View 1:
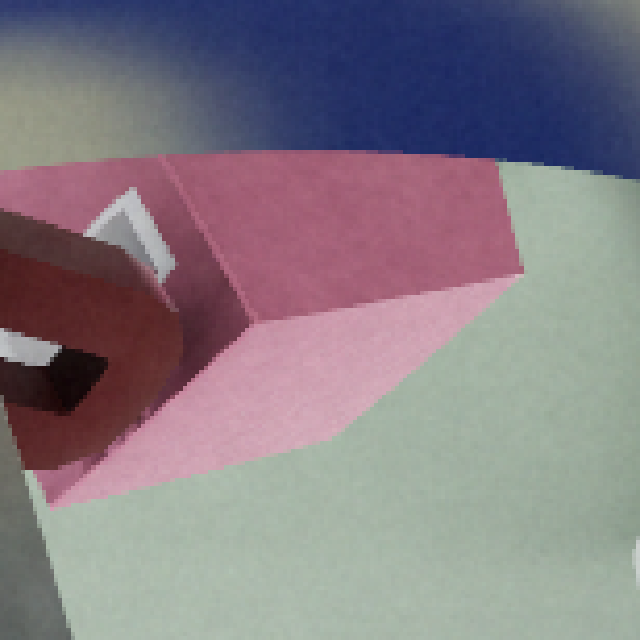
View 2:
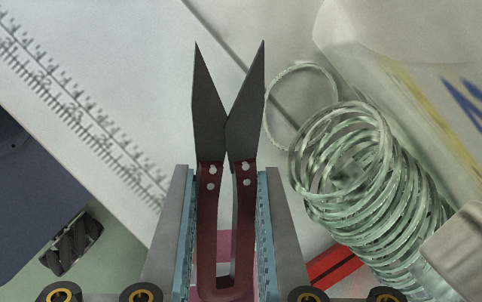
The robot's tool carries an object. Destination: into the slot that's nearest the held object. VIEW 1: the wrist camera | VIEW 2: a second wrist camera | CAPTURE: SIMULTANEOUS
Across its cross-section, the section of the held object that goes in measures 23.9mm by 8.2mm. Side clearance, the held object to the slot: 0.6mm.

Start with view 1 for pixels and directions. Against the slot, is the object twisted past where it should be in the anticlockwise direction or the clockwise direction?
anticlockwise

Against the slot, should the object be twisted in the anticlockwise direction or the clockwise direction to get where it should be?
clockwise

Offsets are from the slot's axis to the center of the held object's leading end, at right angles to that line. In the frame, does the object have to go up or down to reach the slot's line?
It has to go up in the frame.

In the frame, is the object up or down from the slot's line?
It's down from the line in the frame.

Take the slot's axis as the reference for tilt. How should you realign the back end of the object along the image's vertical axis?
Tilt it down

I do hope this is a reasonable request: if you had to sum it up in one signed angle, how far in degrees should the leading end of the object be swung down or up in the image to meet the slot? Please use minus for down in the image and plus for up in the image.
+18°

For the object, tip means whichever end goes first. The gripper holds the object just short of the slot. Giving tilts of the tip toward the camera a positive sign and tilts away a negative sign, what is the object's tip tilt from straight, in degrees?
+2°

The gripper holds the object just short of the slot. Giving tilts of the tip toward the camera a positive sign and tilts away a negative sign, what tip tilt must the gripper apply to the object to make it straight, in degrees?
-2°

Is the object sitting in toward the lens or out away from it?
in

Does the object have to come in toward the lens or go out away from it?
out
